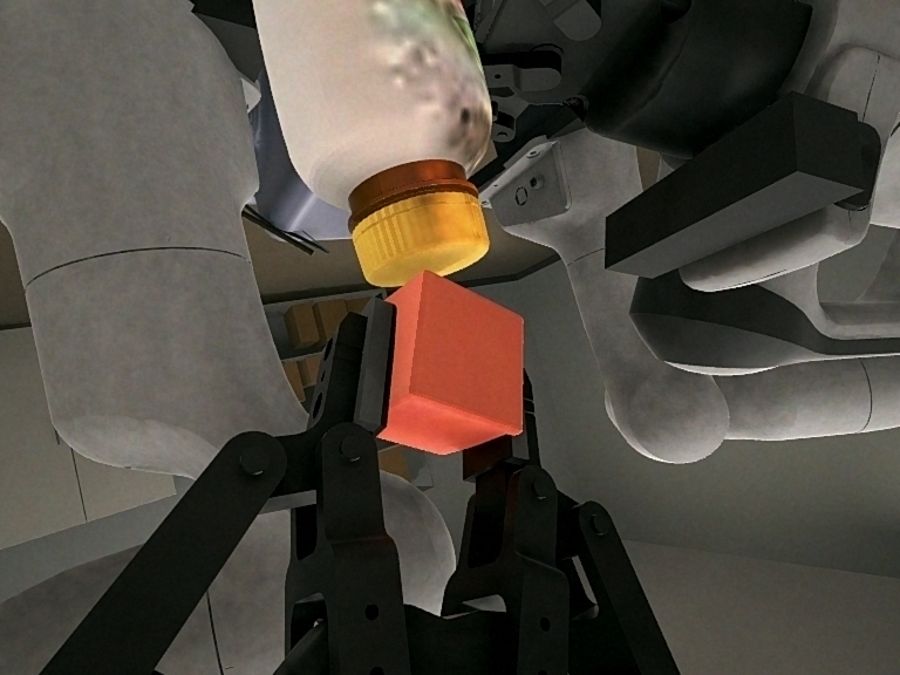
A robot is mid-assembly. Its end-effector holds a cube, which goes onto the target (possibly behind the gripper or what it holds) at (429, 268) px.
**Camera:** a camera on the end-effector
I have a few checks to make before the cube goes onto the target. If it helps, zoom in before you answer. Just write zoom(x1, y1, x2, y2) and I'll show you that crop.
zoom(270, 200, 560, 490)
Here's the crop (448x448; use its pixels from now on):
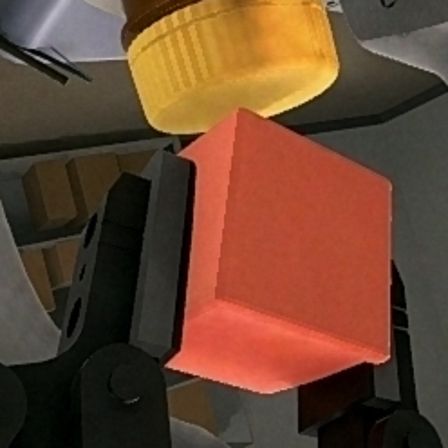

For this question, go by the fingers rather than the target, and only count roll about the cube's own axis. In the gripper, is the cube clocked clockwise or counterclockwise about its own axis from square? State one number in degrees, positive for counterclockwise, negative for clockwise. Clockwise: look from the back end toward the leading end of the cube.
-8

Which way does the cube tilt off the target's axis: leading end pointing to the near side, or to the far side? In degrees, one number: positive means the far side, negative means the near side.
25

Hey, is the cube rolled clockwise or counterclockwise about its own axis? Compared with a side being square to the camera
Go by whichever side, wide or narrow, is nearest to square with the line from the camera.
Clockwise

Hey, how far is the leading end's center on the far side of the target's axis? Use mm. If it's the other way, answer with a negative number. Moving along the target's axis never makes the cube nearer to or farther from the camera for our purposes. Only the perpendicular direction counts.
0.2

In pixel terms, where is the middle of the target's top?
(245, 104)

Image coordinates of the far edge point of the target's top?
(251, 124)

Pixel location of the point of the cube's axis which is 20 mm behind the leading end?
(253, 276)

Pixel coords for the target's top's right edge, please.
(339, 78)

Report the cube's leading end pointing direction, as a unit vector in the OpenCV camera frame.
[0.08, -0.88, 0.47]

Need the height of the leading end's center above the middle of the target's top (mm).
15.1

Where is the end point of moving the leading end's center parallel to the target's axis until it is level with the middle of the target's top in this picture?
(242, 105)
